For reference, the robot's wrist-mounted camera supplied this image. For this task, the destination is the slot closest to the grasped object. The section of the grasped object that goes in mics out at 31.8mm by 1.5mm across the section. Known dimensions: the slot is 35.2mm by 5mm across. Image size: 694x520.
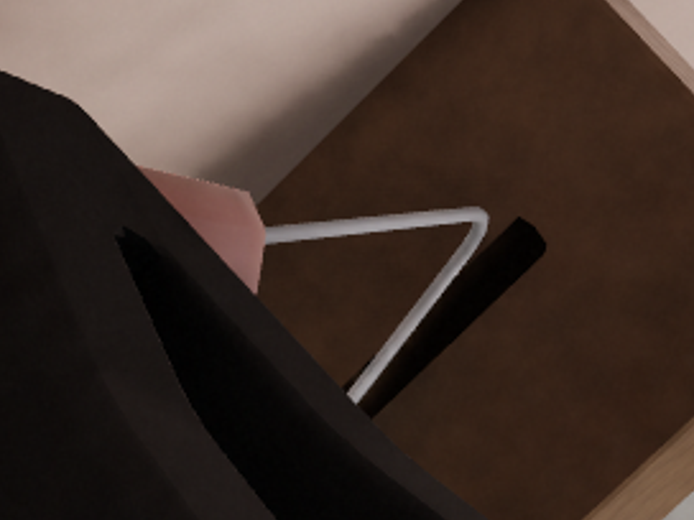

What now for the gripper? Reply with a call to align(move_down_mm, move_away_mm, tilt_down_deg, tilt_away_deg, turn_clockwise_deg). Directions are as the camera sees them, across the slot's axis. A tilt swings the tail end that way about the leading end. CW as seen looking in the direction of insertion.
align(1.0, -0.7, -1, -1, 8)
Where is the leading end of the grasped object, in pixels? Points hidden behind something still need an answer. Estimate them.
[407, 331]
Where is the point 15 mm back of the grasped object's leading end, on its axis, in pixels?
[350, 324]
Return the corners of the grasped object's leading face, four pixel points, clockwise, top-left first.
[480, 224], [491, 233], [334, 436], [325, 426]
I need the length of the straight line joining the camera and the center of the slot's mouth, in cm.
22.2 cm
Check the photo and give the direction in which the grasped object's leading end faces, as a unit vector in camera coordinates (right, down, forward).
[0.36, 0.11, 0.93]
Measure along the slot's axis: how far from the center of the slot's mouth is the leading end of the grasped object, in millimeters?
2.5 mm
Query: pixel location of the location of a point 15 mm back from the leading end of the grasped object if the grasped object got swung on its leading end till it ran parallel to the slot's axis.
[352, 322]
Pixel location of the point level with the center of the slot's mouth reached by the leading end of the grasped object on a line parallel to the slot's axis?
[415, 332]
